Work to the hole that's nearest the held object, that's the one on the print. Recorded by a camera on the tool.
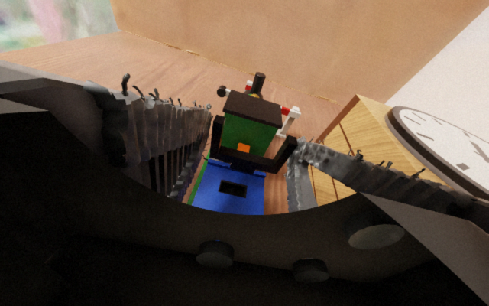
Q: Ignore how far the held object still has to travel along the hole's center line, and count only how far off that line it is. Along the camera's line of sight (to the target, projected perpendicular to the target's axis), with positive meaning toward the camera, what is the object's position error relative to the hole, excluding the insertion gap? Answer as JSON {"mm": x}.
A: {"mm": -11.8}
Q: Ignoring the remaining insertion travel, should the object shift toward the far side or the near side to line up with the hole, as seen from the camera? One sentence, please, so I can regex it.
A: It should shift toward the near side.
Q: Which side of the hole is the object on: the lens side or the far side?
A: the far side
